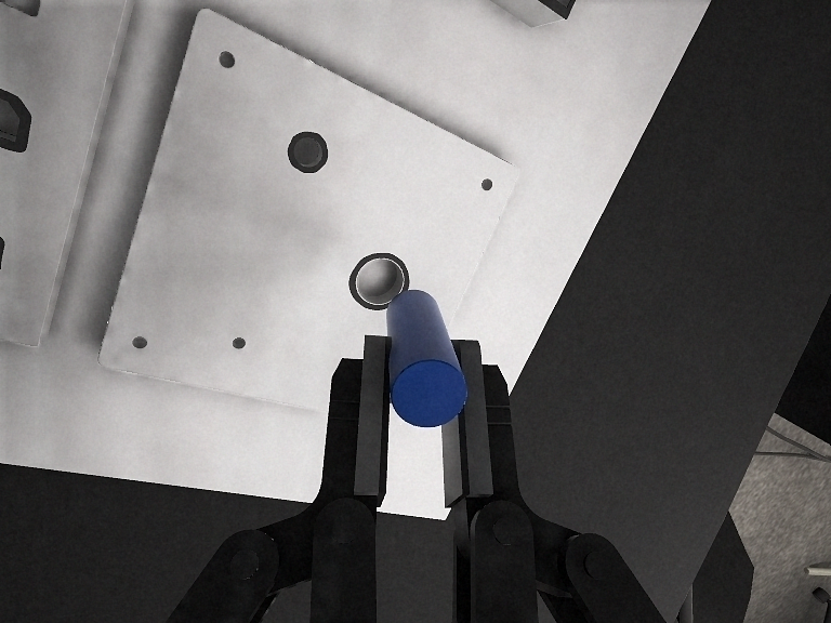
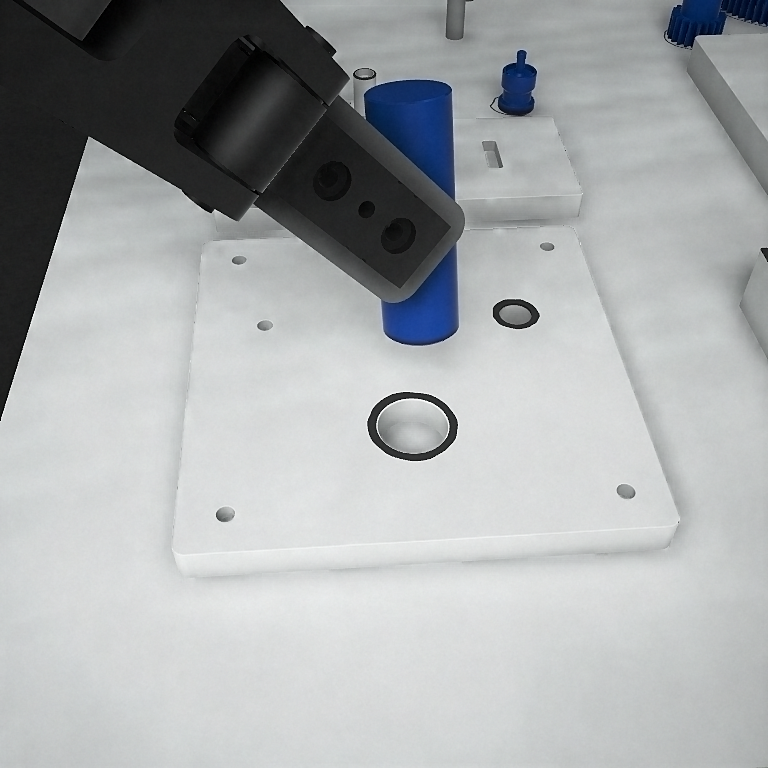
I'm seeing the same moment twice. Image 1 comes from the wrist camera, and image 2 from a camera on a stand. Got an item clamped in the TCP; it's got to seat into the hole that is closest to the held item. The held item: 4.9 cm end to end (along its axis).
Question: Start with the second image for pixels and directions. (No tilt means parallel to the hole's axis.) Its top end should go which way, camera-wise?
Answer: Toward the camera.

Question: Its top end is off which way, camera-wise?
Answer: Away from the camera.

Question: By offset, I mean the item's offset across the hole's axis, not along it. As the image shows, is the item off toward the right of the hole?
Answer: Yes

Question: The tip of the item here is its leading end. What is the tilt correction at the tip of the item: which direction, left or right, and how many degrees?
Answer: Left, 4.9°

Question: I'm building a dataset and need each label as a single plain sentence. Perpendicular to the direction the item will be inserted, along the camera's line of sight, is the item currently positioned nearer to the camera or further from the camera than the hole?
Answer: It is positioned nearer to the camera.

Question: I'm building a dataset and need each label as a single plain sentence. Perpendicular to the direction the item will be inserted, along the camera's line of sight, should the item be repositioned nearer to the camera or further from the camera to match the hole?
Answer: It should be repositioned further from the camera.

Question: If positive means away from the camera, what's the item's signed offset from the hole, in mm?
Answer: -2 mm
